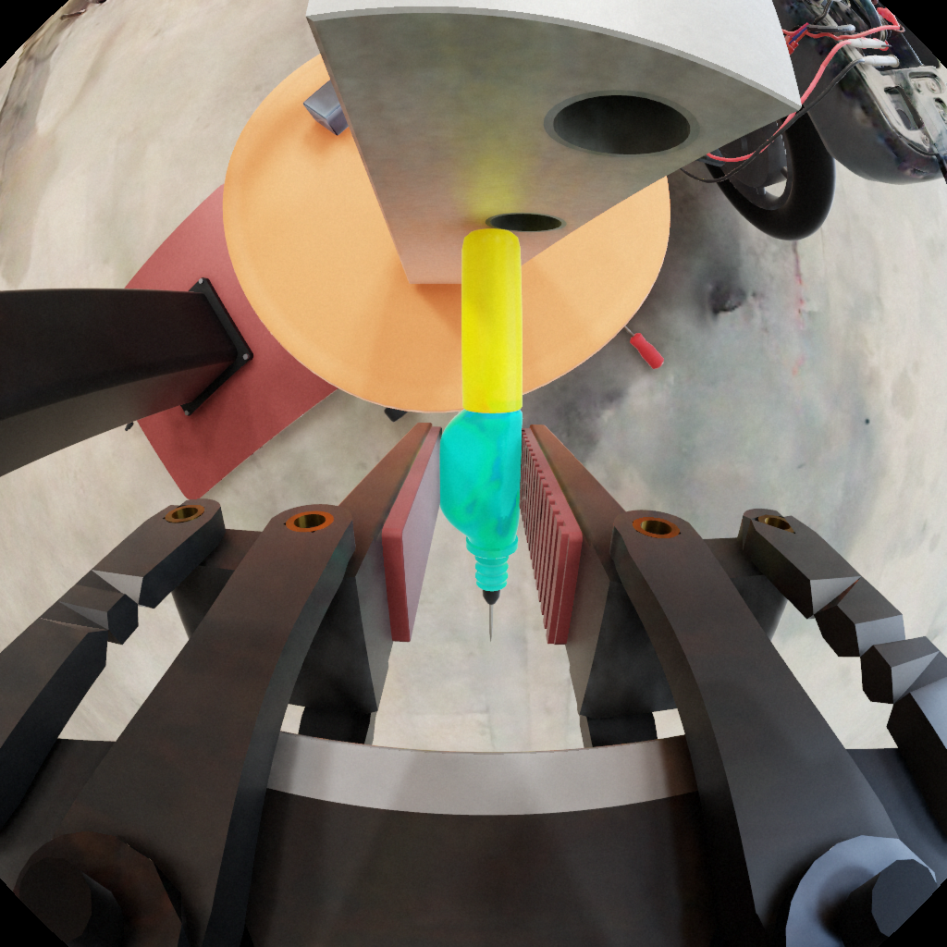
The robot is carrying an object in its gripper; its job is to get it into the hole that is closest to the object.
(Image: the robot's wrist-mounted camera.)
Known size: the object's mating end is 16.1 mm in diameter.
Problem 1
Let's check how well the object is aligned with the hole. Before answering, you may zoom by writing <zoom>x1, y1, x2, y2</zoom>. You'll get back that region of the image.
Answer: <zoom>360, 120, 670, 430</zoom>
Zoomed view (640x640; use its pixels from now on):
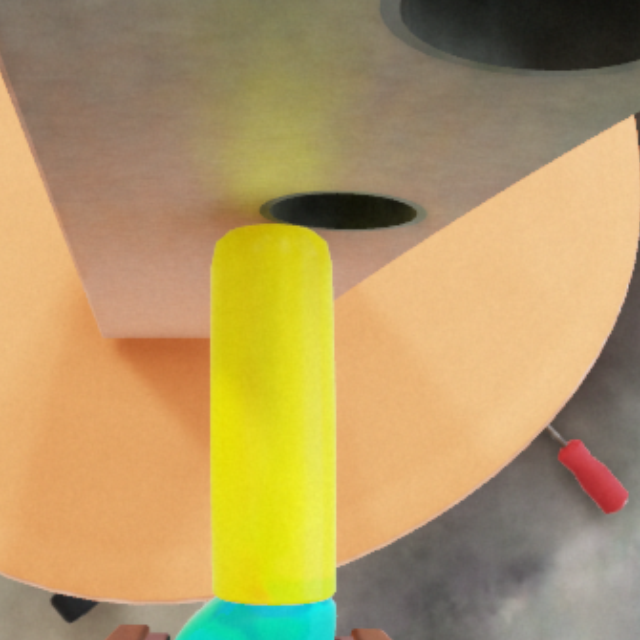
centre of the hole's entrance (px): [343, 212]
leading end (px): [271, 228]
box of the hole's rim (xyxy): [269, 193, 416, 229]
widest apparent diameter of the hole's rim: 148 px
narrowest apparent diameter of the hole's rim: 36 px
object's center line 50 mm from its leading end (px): [273, 599]
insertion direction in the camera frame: [0.01, -0.95, -0.32]
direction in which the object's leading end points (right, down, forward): [-0.01, -0.94, -0.33]
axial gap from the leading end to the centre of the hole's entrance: 2.5 mm
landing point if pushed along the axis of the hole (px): [271, 210]
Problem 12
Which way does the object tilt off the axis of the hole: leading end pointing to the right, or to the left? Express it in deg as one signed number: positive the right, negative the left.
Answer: -1
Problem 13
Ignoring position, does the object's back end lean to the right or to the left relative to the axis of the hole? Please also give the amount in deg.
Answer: right, 1°
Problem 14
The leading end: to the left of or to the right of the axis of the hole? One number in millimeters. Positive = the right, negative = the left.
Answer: -9.3
